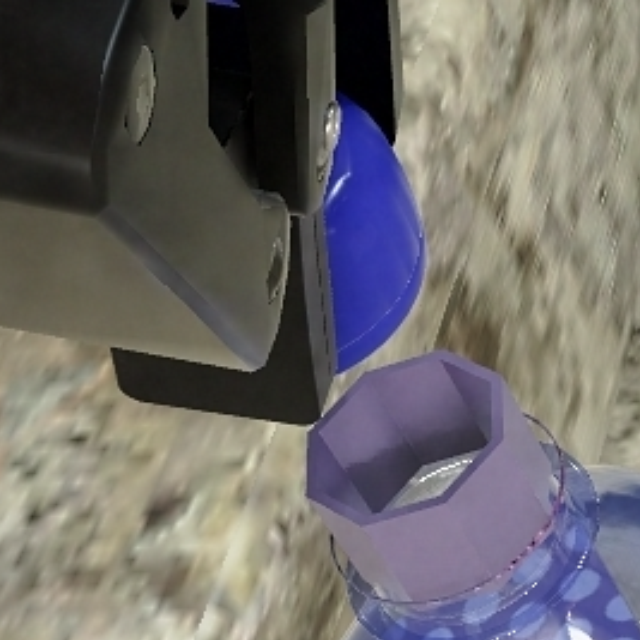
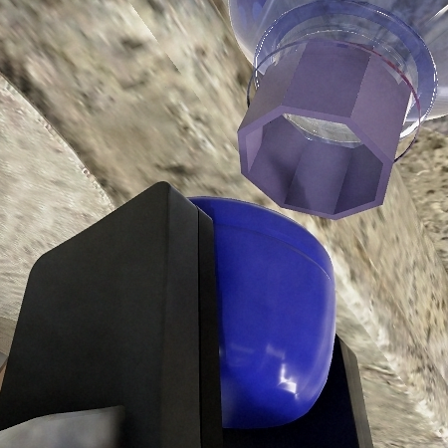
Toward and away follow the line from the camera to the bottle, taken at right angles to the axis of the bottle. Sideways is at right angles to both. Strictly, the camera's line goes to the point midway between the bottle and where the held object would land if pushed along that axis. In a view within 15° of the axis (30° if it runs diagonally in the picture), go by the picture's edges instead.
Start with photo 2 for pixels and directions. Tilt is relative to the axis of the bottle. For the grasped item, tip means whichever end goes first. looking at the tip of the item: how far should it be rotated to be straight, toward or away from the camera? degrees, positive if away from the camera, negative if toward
-3°

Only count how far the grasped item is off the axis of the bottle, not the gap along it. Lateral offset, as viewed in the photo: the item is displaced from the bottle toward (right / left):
Left

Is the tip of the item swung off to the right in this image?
No.
